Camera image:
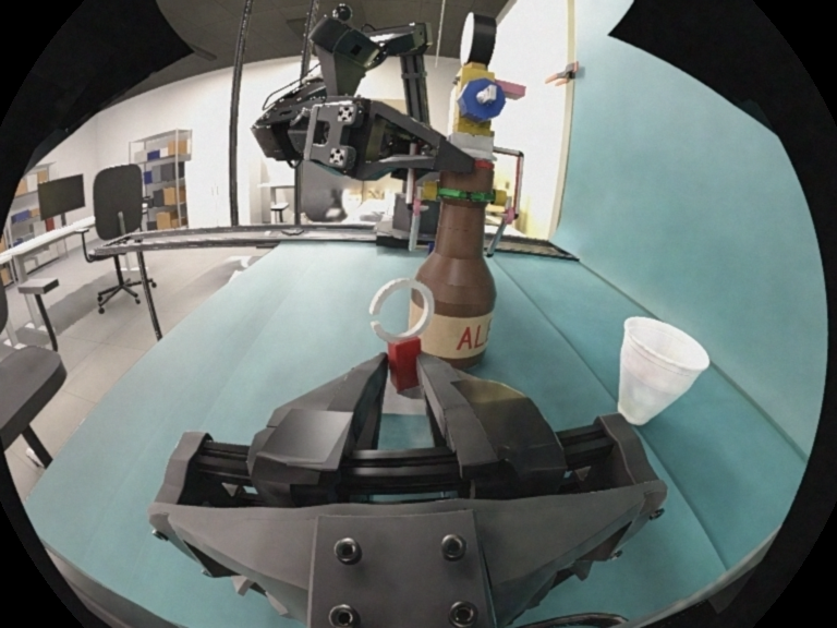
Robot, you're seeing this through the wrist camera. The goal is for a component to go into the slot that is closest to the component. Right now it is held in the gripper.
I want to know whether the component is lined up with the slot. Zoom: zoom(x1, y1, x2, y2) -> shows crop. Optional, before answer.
zoom(290, 250, 480, 440)
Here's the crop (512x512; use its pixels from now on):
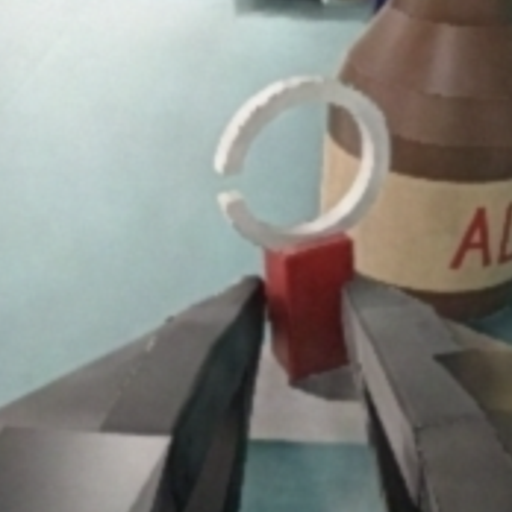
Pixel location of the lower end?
[313, 359]
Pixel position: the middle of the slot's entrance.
[359, 382]
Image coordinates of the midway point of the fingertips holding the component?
[301, 288]
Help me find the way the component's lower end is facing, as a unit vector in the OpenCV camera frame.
[0.02, 0.90, 0.44]
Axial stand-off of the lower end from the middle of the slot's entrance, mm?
7.7 mm
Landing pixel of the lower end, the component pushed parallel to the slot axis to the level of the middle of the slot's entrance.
[311, 389]
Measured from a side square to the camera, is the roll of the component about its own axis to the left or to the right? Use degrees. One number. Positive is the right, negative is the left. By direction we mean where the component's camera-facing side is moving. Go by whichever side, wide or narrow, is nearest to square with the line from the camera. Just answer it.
23.7
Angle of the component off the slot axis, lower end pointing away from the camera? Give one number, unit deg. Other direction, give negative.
0.5
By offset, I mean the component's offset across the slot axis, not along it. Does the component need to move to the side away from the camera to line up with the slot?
Yes
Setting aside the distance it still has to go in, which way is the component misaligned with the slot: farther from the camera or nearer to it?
Nearer
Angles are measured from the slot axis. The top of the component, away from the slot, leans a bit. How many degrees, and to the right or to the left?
5.2° to the left
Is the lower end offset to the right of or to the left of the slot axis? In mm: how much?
left, 9.4 mm
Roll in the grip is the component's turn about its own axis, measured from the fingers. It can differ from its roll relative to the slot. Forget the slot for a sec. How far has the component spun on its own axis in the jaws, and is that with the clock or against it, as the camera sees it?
23.6 degrees against the clock
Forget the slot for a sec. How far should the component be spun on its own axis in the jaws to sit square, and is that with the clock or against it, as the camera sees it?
23.6 degrees with the clock
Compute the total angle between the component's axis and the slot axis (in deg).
5.2°
